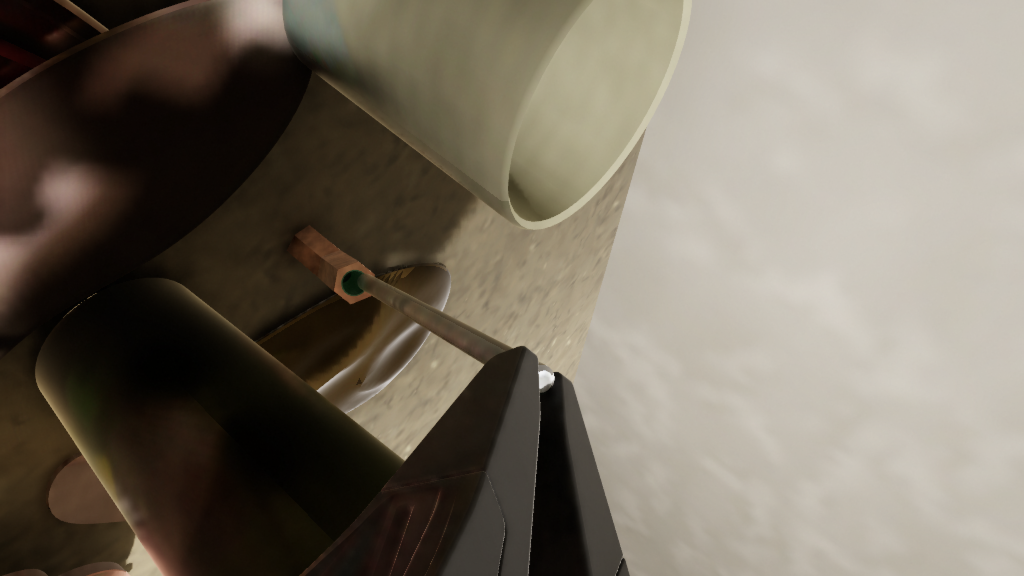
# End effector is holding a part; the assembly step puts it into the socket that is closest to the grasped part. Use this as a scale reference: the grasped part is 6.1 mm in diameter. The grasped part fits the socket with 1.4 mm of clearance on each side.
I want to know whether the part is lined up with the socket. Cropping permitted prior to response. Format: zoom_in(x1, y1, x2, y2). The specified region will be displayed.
zoom_in(320, 240, 420, 340)
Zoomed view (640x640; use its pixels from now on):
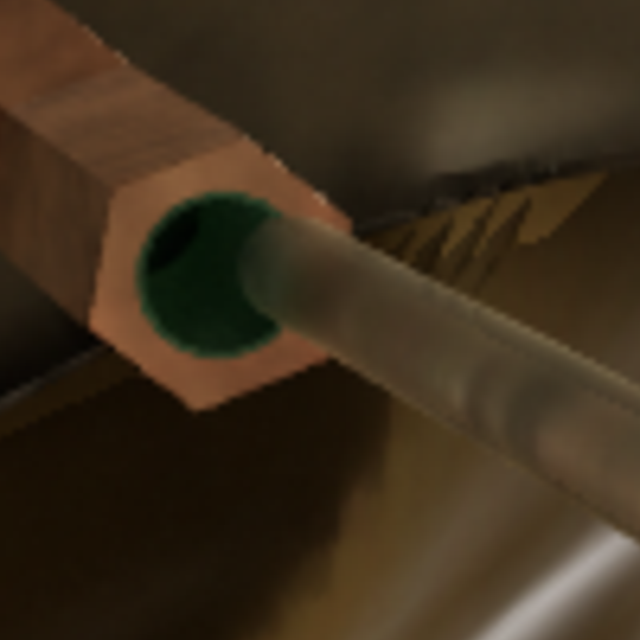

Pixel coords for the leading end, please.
[287, 265]

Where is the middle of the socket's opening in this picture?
[222, 275]

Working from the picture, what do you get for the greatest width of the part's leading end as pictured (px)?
107

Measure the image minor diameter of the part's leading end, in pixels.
103

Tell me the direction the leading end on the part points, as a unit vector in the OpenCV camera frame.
[-0.44, -0.15, 0.89]

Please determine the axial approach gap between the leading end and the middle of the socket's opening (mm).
0

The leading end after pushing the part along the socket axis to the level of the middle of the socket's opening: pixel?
[286, 264]

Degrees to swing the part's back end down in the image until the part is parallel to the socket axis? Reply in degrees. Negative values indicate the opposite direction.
1

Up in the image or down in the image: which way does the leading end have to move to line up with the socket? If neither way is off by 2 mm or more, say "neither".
neither

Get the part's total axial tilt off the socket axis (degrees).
2
